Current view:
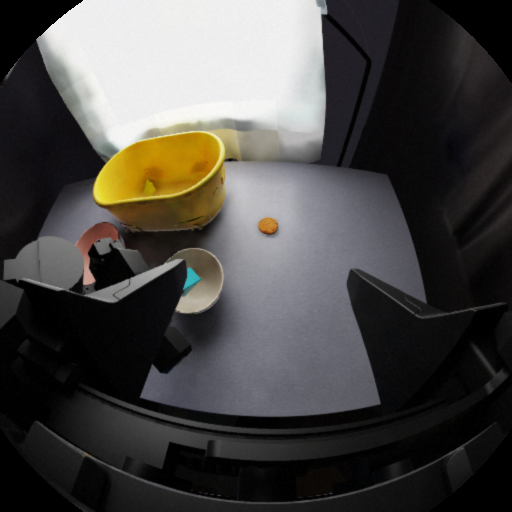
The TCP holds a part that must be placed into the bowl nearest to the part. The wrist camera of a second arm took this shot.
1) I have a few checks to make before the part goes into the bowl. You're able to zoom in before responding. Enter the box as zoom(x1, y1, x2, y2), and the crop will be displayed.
zoom(130, 190, 270, 330)
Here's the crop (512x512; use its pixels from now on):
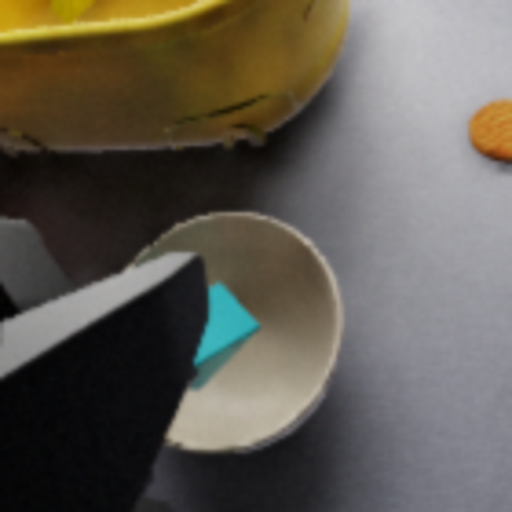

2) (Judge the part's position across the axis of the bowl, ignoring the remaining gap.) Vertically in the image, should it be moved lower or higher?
Higher

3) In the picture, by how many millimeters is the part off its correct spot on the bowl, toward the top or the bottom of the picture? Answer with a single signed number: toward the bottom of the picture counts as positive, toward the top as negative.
+8.4 mm

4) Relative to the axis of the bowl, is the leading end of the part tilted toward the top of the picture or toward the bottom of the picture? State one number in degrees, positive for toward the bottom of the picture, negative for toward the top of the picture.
-11
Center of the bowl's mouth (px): (216, 326)
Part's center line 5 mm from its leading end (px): (205, 335)
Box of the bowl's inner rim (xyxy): [106, 216, 336, 447]
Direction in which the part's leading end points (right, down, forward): [0.00, 0.25, 0.97]
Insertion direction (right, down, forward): [0.02, 0.43, 0.90]

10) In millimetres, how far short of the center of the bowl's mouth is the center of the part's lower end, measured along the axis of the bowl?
Hard to tell from this far: probably 0 to 29 mm. A closer look would settle it.
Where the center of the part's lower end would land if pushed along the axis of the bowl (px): (215, 343)
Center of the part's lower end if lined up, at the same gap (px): (210, 319)
